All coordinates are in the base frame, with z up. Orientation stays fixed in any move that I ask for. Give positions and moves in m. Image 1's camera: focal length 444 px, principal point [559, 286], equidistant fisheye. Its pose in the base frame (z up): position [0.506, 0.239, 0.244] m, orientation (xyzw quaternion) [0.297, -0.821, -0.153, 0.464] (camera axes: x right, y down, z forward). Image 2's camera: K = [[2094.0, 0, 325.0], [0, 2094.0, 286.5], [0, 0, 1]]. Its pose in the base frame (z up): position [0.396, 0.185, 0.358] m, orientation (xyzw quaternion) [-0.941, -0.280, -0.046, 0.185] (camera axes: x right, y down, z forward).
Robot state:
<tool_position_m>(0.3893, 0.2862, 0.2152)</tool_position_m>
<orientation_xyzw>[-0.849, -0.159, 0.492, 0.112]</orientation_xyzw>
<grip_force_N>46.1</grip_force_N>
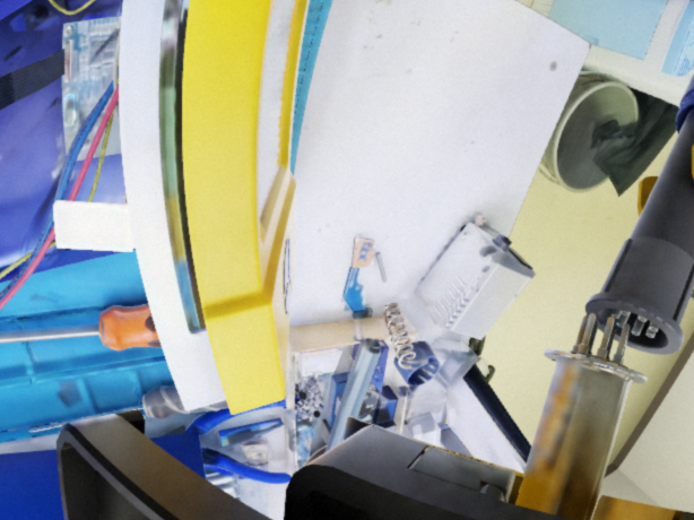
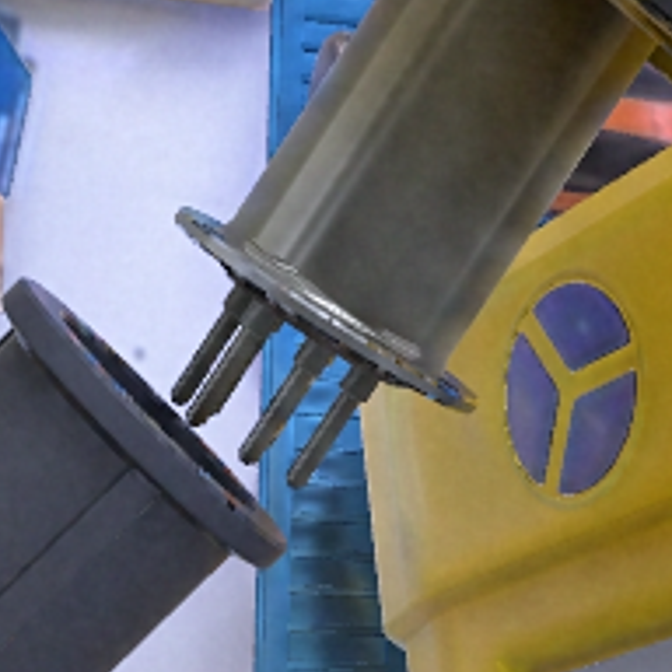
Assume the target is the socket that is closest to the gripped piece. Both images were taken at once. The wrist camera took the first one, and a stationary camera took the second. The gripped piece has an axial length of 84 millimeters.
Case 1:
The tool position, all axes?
(0.3893, 0.2862, 0.2152)
